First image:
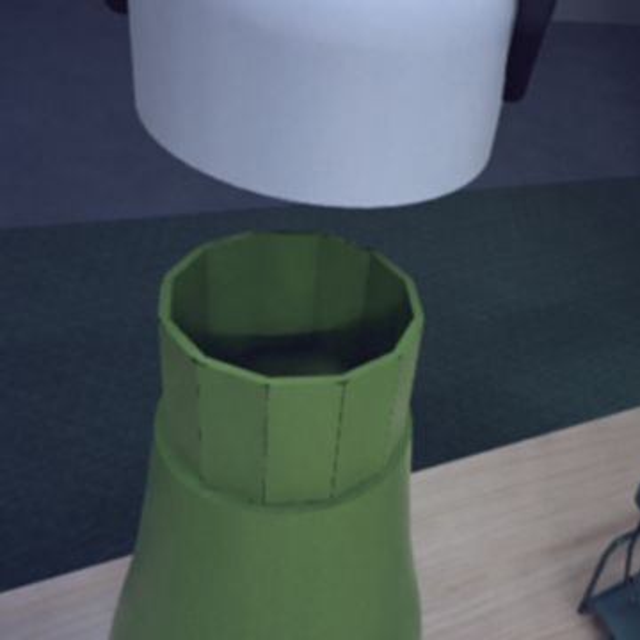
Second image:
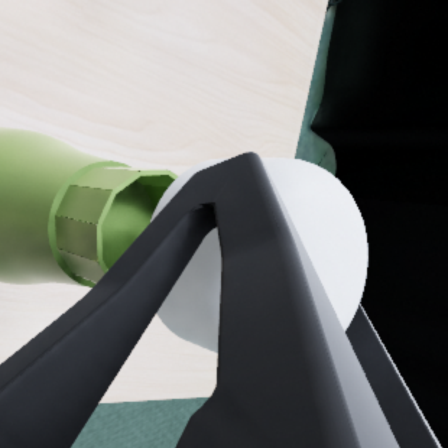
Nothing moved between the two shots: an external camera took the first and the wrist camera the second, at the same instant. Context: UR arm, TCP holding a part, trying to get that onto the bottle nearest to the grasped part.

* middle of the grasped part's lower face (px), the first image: [325, 114]
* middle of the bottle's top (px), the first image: [297, 298]
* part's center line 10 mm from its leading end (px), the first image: [330, 39]
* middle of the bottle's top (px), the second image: [155, 235]
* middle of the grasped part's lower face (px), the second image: [220, 252]
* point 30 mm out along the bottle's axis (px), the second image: [229, 252]
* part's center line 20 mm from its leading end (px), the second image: [286, 265]
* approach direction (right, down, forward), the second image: [-0.66, -0.12, 0.74]
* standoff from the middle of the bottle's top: 29.6 mm
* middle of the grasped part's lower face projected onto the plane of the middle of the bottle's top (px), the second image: [148, 235]
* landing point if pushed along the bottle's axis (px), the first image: [312, 294]
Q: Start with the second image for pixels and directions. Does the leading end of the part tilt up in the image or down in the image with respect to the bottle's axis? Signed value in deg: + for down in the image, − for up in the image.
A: 1
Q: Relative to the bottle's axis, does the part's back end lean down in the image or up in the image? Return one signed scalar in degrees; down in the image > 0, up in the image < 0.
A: -1
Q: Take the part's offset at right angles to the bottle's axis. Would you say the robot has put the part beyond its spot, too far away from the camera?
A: No
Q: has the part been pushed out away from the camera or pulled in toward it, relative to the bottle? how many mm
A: pulled in toward the camera, 2.5 mm
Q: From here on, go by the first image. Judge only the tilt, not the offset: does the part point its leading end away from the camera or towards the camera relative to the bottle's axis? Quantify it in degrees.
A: 1 degree away
